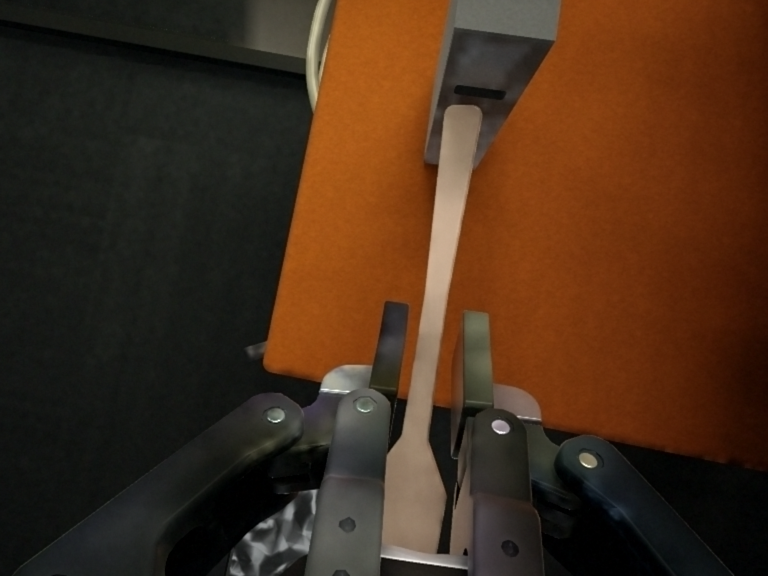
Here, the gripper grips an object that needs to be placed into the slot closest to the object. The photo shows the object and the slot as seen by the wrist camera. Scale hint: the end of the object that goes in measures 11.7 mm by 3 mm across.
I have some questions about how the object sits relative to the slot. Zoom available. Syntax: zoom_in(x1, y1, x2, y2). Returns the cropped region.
zoom_in(330, 40, 550, 260)
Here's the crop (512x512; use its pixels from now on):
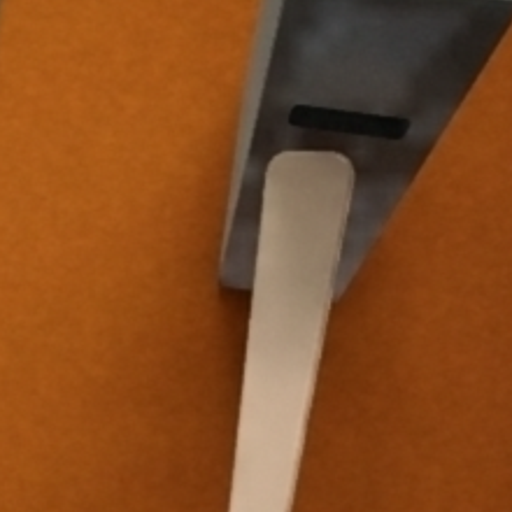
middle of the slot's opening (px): (348, 122)
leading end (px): (313, 154)
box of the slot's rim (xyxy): [286, 103, 413, 140]
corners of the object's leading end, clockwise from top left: (271, 148), (351, 150), (354, 159), (275, 157)
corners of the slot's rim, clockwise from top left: (293, 103), (413, 119), (402, 140), (286, 125)
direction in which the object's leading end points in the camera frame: [0.15, -0.99, 0.05]
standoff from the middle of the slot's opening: 6 mm
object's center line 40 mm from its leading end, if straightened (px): (272, 448)
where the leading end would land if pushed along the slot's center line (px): (318, 113)
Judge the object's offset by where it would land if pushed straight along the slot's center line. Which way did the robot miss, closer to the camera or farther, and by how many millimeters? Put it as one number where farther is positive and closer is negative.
-2 mm
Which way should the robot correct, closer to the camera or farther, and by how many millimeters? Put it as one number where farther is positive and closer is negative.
+2 mm
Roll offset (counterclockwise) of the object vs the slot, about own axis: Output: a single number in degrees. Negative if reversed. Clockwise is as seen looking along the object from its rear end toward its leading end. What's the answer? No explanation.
17
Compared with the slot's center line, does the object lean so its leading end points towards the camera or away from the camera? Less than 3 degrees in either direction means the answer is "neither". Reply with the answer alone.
neither
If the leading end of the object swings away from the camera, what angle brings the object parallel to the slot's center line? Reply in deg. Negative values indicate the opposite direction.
-1
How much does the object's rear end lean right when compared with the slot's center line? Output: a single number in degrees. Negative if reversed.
-1
